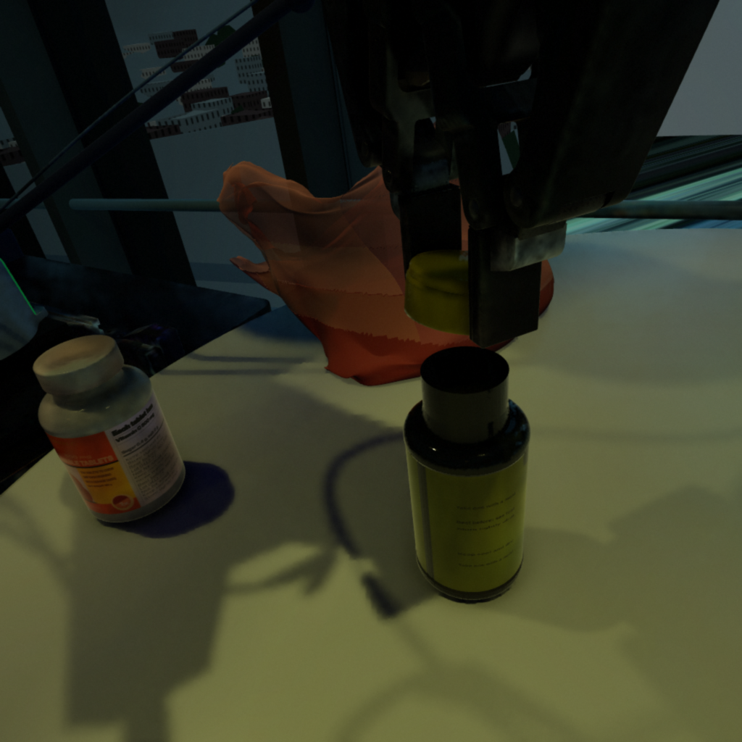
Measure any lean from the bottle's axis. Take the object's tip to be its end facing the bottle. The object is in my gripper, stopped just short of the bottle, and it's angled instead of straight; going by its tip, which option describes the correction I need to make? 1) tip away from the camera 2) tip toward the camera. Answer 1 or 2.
1
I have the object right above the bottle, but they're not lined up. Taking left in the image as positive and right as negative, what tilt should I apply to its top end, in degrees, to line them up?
9°
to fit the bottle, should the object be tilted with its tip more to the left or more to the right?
right
